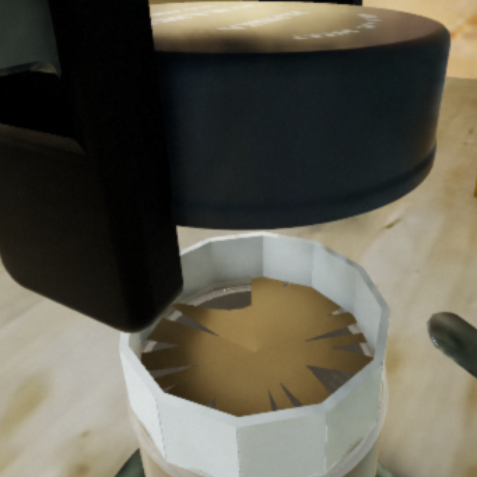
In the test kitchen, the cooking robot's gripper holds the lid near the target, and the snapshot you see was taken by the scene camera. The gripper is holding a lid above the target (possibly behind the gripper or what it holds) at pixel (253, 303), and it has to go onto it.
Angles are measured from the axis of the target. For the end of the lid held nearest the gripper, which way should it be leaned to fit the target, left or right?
left
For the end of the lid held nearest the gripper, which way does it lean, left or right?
right
